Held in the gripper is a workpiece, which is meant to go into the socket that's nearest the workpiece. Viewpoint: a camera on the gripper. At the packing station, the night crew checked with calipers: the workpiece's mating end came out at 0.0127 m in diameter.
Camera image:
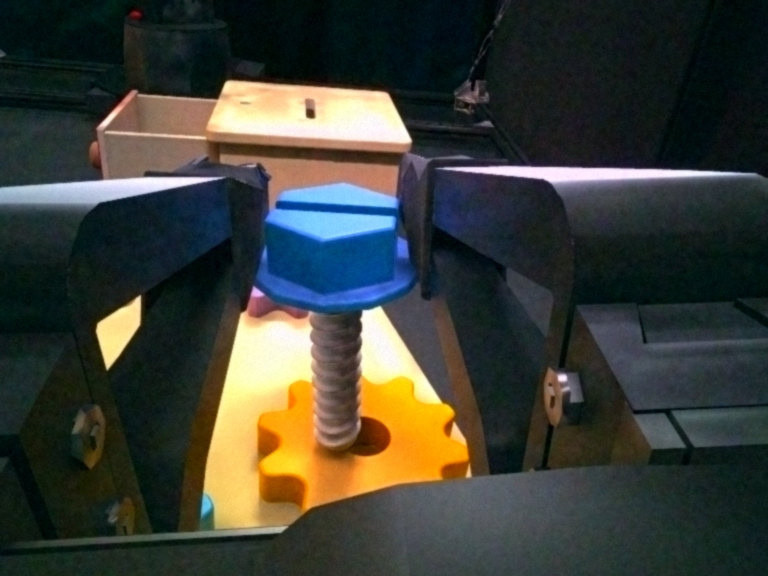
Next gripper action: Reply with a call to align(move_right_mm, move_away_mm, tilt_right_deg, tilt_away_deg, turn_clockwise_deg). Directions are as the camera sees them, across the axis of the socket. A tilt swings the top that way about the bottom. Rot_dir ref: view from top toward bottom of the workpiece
align(6.5, 3.7, 4, 0, 0)
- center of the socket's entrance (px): (363, 435)
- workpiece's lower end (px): (337, 434)
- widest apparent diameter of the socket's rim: 54 px
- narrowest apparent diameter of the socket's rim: 38 px
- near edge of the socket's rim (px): (362, 455)
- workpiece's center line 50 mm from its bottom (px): (334, 250)
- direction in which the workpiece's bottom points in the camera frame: [-0.03, 0.86, 0.51]
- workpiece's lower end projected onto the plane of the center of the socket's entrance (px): (336, 443)
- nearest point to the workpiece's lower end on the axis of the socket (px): (364, 425)
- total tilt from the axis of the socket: 4°
